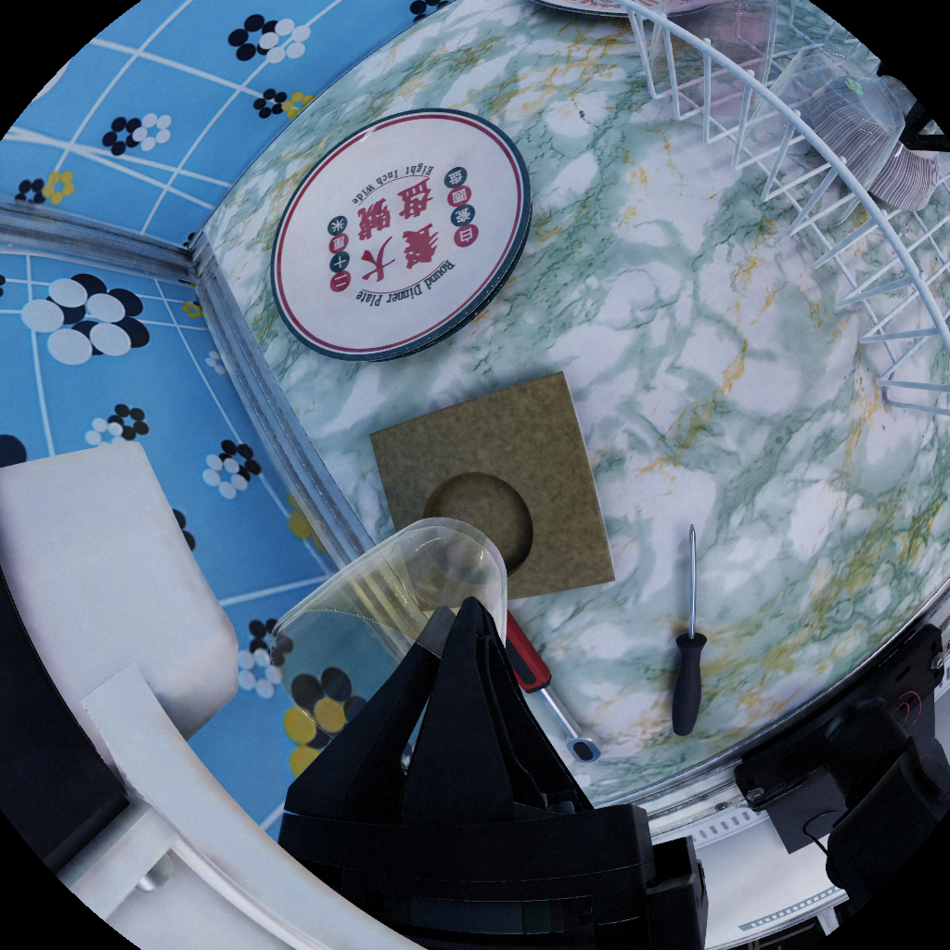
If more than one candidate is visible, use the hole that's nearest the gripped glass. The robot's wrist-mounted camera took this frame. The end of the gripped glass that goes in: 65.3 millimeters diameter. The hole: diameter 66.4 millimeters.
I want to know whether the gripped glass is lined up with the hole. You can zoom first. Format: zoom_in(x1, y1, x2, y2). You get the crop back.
zoom_in(220, 330, 580, 690)
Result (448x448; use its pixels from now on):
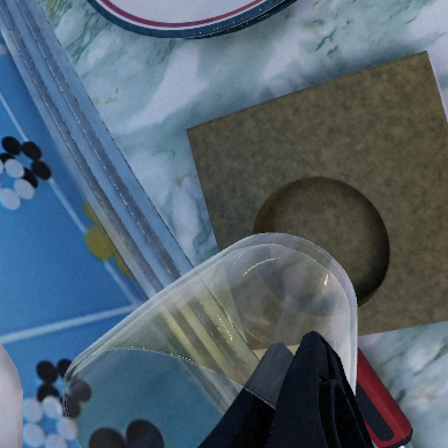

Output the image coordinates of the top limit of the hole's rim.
(317, 176)

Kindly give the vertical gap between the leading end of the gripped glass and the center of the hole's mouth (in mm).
31 mm

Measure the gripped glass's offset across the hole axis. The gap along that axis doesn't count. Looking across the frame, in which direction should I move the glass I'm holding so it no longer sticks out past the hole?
To the right.

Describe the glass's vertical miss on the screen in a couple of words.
Too far down

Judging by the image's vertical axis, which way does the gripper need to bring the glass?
Up

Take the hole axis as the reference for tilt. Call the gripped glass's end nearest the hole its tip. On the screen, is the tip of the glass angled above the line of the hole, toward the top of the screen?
Yes

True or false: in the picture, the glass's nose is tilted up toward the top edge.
True

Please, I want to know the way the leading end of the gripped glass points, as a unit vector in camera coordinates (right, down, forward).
[0.22, -0.30, 0.93]

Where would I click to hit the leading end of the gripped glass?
(283, 298)

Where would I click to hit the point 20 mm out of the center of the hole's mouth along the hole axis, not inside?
(303, 259)

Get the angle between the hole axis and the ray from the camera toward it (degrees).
23°

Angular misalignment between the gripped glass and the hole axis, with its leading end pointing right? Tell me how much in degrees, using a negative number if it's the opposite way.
-4

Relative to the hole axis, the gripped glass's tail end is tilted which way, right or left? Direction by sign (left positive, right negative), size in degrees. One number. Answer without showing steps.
-4

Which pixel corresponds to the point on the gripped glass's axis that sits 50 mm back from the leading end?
(241, 374)

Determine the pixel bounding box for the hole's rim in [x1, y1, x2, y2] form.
[252, 176, 389, 316]

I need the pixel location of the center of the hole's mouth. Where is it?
(317, 248)

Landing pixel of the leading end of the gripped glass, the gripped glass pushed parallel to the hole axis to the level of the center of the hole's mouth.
(308, 277)
